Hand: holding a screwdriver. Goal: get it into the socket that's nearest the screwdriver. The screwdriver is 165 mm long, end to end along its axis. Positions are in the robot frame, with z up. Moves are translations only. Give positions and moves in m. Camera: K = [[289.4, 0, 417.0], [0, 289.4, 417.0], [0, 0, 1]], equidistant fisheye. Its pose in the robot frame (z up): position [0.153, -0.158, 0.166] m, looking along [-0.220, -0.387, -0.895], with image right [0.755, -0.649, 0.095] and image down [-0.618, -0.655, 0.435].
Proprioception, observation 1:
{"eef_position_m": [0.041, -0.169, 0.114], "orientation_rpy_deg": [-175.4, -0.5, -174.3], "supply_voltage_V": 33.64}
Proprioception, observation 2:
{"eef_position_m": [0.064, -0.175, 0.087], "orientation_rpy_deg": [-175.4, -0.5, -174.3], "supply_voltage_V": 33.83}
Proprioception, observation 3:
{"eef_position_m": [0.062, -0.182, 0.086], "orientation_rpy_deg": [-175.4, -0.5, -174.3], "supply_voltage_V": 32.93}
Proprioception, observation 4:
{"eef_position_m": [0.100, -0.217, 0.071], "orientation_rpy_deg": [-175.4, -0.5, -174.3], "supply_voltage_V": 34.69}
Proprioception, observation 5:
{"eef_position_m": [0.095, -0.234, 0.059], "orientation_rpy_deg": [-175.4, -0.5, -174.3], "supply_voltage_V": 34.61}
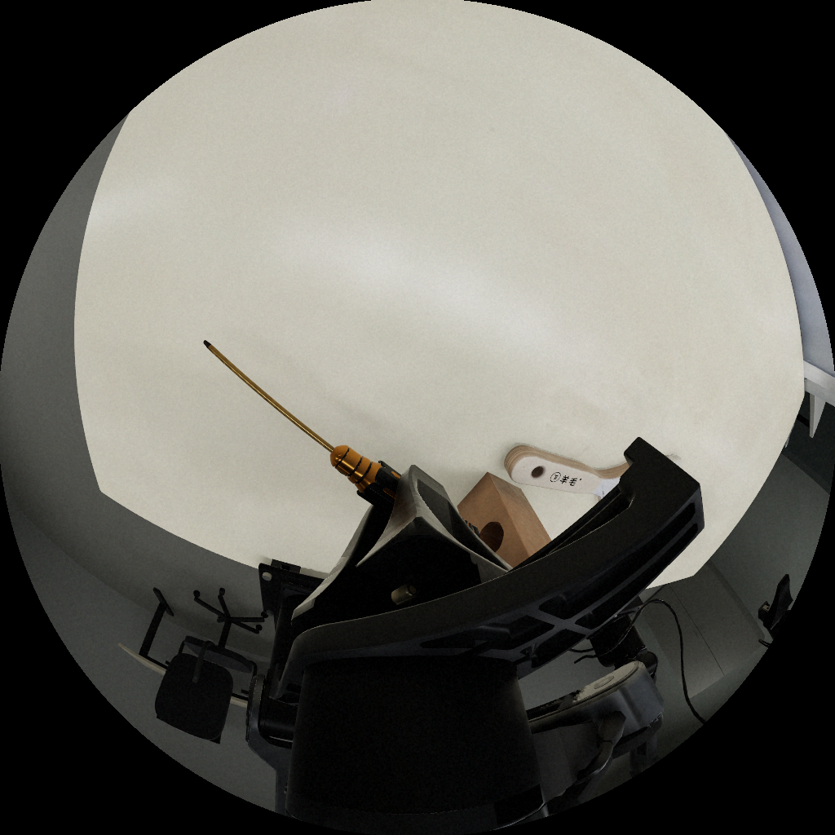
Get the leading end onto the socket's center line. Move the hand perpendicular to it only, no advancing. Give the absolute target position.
[0.090, -0.235, 0.043]
